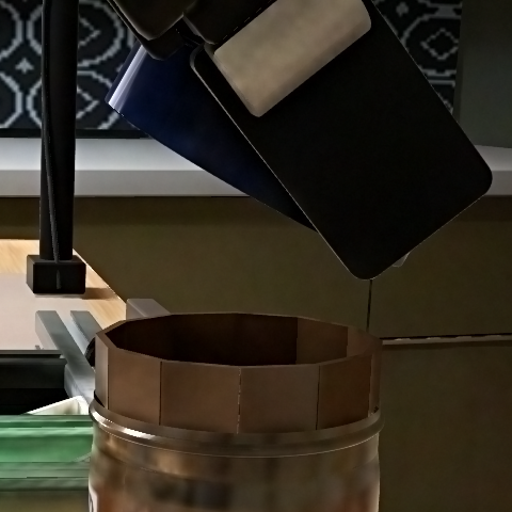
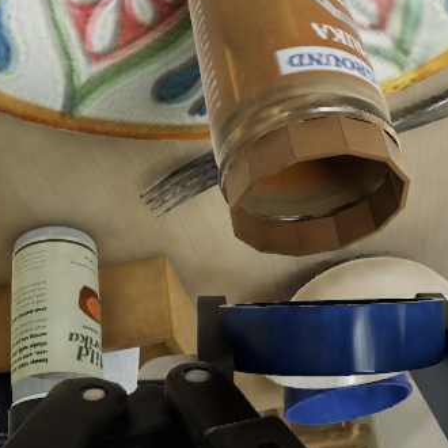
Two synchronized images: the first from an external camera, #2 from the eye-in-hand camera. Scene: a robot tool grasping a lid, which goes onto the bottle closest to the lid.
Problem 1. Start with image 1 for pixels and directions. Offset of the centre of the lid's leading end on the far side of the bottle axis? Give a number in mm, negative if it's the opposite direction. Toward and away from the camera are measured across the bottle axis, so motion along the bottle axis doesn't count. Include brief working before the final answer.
Image 1: leading end at [253, 181], bottle at [238, 335]
Image 2: leading end at [331, 302], bottle at [321, 210]
Let g be the gap along the axis, d the offset away from image 1's camera, and s the offset to the right in image 1
s ≈ 1.1 mm
In image 1 it looks 23.1 mm out along the axis: 0.98 g + 0.19 d = 23.1
In image 2 it looks -2.5 mm across the axis (right is positive): 0.91 d - 0.42 s = -2.5
Solving: g = 24.0 mm, d = -2.2 mm
Final answer: -2.2

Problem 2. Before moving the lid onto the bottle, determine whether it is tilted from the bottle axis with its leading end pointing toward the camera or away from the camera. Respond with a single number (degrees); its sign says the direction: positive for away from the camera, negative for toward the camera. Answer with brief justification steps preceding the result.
If it were straight, the lid would be seen about 86° from end-on
It's seen about 86° from end-on
Its rear end leans 86 - 86 = 0°
Final answer: 0

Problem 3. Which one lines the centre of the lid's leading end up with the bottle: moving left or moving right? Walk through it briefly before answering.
Leading end at [253, 181], bottle at [238, 335]
Gap along the axis ≈ 23.9 mm
Pushed straight on, it lands at [245, 338]
Its miss has a component of 6.9 px right
Scale that way ≈ 6.44 px/mm
Offset = 6.9 / 6.44 = 1.1 mm
Final answer: left
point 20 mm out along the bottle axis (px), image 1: [244, 206]
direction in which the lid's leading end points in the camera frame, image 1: [-0.47, 0.84, 0.28]
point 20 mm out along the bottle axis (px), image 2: [339, 284]
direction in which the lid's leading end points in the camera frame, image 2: [-0.03, -1.00, 0.04]
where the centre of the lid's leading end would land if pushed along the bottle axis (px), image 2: [311, 212]
